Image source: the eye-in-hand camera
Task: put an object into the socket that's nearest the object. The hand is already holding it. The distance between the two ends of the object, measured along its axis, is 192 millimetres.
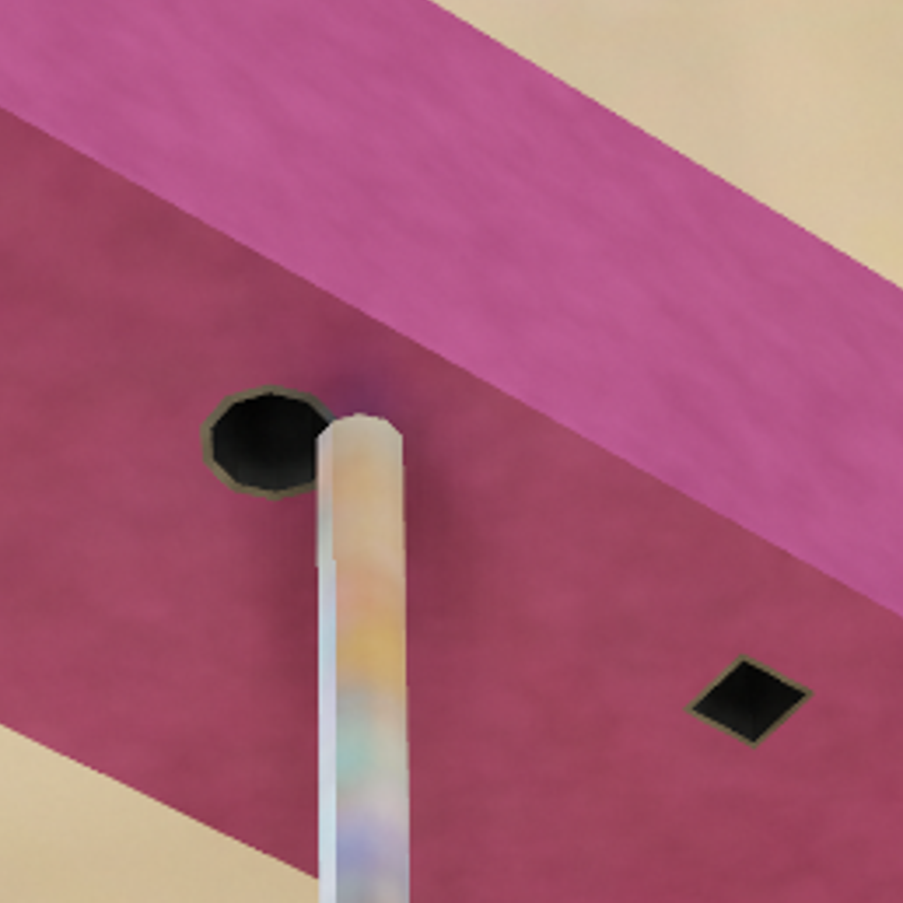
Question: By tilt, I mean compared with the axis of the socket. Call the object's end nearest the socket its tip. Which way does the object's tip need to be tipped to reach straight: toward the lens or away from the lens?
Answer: Away from the lens, by 6°.
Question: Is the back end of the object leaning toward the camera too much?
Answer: No
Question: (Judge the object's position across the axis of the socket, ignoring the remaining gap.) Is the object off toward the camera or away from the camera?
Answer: toward the camera
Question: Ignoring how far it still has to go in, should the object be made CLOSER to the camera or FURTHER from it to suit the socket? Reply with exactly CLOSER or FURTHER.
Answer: FURTHER
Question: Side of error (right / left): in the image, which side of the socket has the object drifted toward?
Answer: Right
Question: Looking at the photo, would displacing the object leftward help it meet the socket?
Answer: Yes
